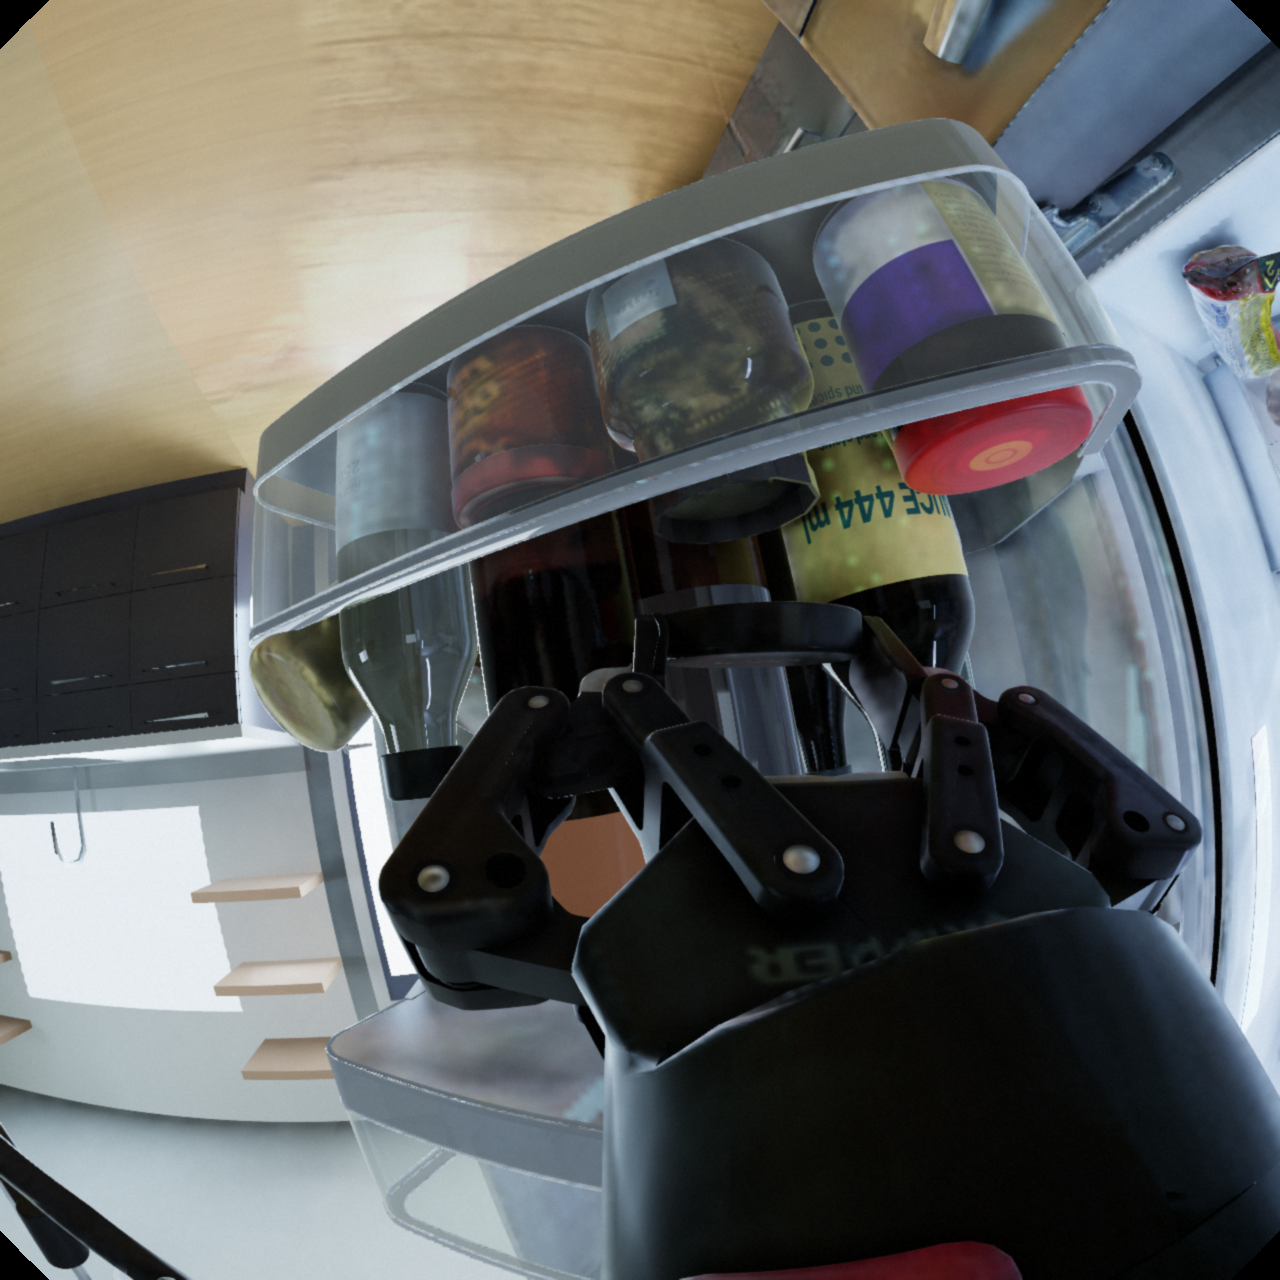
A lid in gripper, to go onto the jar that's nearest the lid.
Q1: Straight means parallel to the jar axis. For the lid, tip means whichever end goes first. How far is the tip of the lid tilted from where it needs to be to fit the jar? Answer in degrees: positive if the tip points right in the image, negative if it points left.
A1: +8.8°
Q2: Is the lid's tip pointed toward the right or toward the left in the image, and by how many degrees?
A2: Toward the right, 8.8°
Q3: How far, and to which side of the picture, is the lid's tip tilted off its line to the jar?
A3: 8.8° to the right
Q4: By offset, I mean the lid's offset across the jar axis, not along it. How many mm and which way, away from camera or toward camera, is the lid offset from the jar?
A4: 5.4 mm toward the camera.
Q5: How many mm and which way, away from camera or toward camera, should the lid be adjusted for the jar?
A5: 5.4 mm away from the camera.
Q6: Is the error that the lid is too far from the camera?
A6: No
